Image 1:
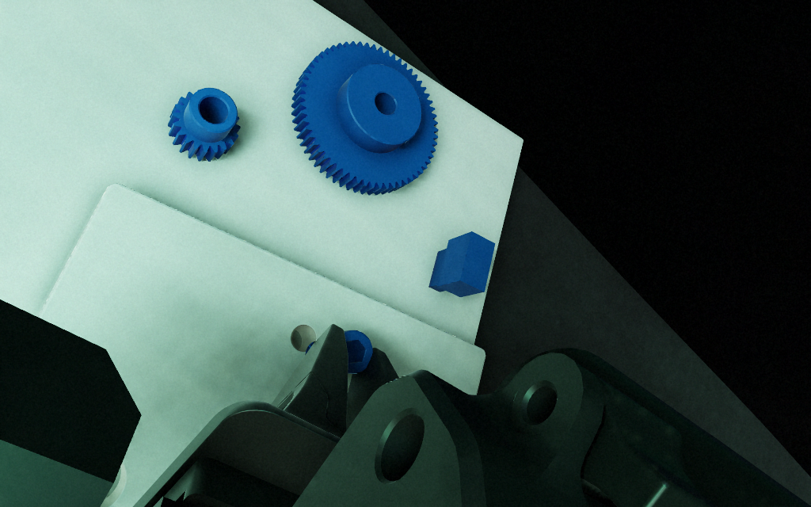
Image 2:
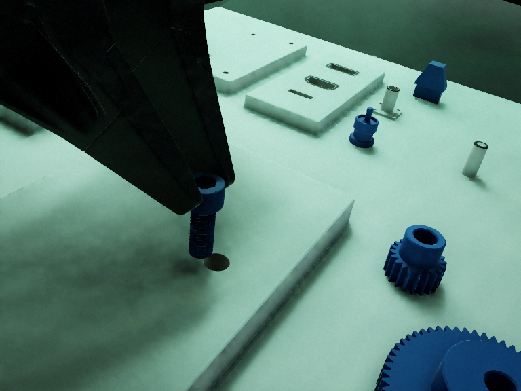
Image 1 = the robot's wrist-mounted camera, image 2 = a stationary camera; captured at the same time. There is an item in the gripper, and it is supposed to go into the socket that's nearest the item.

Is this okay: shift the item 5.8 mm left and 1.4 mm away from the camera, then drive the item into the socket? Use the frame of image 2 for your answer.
No. That move goes the wrong way. Shift the item 5.8 mm right and 1.4 mm away from the camera. Then slide it straight in.
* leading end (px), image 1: [316, 353]
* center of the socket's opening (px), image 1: [303, 338]
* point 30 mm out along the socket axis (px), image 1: [340, 330]
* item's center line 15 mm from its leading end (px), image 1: [335, 352]
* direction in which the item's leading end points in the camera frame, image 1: [-0.52, 0.16, 0.84]
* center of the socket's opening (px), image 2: [216, 261]
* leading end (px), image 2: [200, 251]
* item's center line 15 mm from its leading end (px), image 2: [203, 216]
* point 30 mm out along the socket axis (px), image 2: [225, 190]
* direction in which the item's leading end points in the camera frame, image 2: [-0.11, 0.81, 0.57]
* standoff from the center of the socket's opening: 5.1 mm
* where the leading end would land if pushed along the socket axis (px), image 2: [199, 262]
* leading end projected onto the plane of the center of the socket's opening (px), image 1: [310, 354]
